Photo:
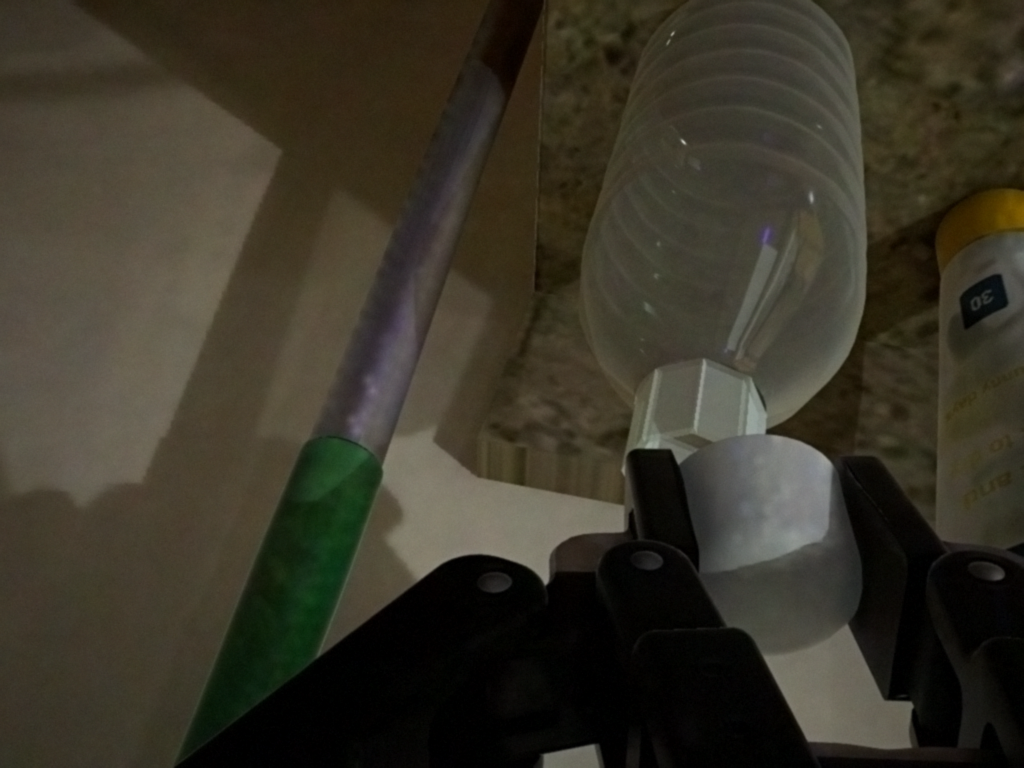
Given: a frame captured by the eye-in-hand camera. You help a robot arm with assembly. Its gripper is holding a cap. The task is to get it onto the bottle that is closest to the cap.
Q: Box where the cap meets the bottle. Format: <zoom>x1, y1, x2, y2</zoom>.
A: <zoom>520, 240, 1000, 720</zoom>
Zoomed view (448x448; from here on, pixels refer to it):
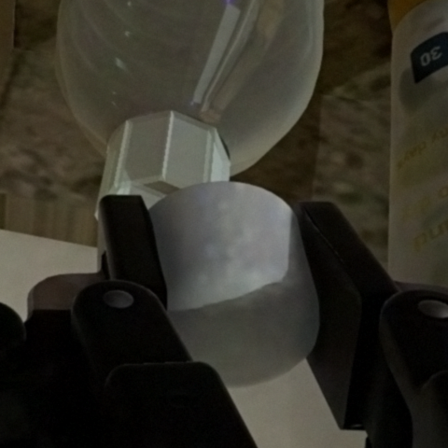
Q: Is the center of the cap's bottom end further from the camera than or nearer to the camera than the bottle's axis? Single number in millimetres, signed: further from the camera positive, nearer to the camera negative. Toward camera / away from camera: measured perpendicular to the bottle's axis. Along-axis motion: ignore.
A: -2.2
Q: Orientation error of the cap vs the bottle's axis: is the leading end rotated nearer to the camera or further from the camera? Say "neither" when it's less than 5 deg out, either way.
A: neither
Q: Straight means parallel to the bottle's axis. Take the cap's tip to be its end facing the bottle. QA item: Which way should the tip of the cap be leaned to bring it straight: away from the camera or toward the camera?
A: The tip should be leaned 2.0° toward the camera.
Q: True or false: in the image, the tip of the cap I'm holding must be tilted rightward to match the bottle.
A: True
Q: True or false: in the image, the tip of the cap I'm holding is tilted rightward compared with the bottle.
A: False
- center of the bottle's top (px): [158, 222]
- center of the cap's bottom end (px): [215, 242]
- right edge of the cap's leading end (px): [300, 242]
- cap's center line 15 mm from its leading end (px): [227, 307]
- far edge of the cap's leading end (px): [208, 298]
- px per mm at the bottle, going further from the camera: 3.9
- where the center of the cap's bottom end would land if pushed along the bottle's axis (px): [217, 220]
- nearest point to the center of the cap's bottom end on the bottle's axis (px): [155, 243]
